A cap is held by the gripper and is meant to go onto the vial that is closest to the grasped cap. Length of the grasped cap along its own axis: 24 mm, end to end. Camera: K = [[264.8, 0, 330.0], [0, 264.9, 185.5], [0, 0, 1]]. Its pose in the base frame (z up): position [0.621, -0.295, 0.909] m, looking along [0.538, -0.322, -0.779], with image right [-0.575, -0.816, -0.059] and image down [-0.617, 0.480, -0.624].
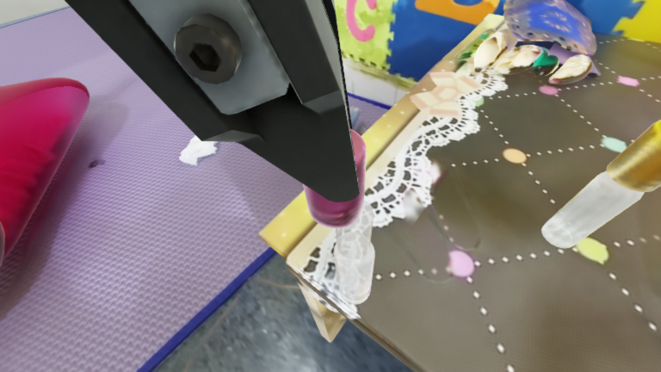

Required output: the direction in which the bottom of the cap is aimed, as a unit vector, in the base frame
[-0.02, 0.01, -1.00]
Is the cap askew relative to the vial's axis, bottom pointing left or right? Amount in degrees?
Right, 0.1 degrees
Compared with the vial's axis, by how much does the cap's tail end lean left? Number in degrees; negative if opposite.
0.1
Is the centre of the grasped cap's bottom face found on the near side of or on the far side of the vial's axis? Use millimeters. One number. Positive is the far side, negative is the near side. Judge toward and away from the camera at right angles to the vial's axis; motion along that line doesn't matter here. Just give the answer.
0.4
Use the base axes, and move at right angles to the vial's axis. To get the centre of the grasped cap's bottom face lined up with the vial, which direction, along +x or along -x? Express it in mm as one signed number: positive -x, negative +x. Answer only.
3.5
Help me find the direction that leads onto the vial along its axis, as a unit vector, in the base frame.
[0.00, 0.00, -1.00]
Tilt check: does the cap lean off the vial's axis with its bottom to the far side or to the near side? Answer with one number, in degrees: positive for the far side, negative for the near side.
-1.6
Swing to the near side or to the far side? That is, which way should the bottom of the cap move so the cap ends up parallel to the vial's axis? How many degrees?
Far side, 1.6 degrees
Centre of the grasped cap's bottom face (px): (335, 204)
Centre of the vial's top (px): (353, 213)
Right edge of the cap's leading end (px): (363, 203)
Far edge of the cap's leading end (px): (335, 183)
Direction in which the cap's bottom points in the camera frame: [0.06, 0.65, 0.76]
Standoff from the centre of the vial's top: 4.5 mm
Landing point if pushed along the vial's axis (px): (336, 212)
